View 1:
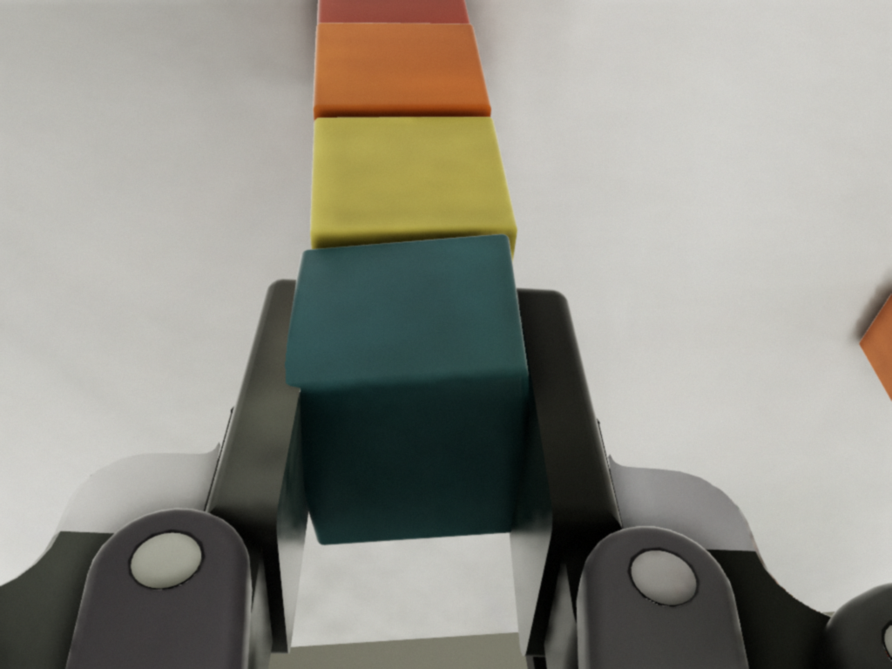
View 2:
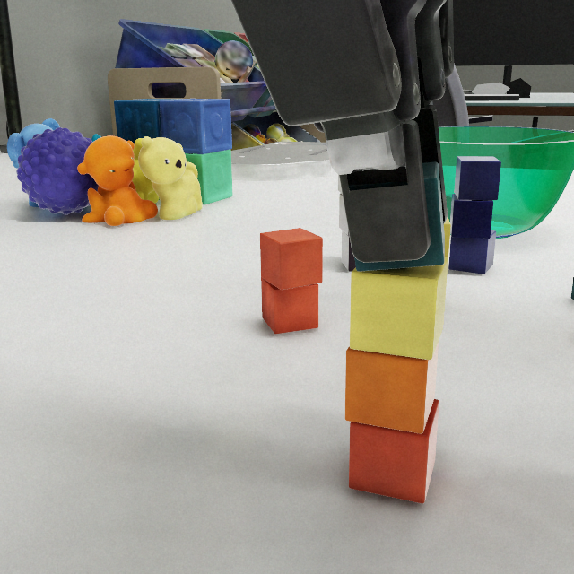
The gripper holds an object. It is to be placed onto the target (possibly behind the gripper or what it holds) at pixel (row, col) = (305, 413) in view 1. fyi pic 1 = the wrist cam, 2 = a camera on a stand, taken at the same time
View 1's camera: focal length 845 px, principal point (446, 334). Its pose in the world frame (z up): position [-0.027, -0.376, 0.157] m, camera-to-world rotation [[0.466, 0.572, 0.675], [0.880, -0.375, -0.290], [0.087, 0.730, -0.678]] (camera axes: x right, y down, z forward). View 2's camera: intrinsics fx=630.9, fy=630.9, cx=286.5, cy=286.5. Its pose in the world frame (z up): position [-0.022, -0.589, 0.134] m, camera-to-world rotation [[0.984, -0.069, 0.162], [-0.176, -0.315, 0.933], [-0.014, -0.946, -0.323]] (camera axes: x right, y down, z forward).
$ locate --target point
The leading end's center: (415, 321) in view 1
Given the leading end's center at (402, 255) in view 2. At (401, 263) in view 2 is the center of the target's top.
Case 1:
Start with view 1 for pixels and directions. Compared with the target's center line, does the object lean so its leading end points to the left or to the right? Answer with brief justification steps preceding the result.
Leading end at (415, 321)
20 mm back along its center line: (413, 431)
If it were straight, that would be at (425, 446)
The difference has a component of 10.9 px to the left
At about 8.82 px/mm, that's 10.9 / 8.82 = 1.2 mm
Its rear end leans asin(1.2 / 20) = 3° that way, so its leading end points to the right
=> Right
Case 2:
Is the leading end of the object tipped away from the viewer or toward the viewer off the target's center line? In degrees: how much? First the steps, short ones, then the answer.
If it were straight, the object would be seen about 46° from end-on
It's seen about 38° from end-on
Its rear end leans 46 - 38 = 8° toward the viewer, so its leading end points away from the viewer
=> 8° away
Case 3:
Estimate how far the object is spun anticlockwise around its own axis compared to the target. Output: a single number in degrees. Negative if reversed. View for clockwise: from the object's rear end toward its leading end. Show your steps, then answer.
Across its leading end, its midline runs from (318, 328) to (511, 313)
Matched to the target, that would run from (317, 319) to (511, 323)
So it's rolled about 7° anticlockwise
=> 7
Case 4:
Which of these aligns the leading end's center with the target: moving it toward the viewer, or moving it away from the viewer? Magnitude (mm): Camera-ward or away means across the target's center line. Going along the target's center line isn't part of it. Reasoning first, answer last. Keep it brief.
View 1: leading end at (415, 321), target at (413, 305)
View 2: leading end at (402, 255), target at (401, 263)
Let g be the gap along the axis, d the offset away from view 1's camera, and s the offset to the right in view 1
s ≈ 0.0 mm
In view 1 it looks 2.1 mm out along the axis: 0.71 g + 0.71 d = 2.1
In view 2 it looks 0.2 mm across the axis (right is positive): 1.0 d + 0.09 s = 0.2
Solving: g = 2.8 mm, d = 0.2 mm
=> 0.2 mm toward
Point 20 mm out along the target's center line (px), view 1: (423, 426)
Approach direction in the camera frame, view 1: [-0.09, -0.73, 0.68]
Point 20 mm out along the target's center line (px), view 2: (404, 199)
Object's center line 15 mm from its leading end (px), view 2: (397, 207)
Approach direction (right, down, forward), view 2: [0.01, 0.95, 0.32]
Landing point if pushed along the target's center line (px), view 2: (401, 263)
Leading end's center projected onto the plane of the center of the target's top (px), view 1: (413, 306)
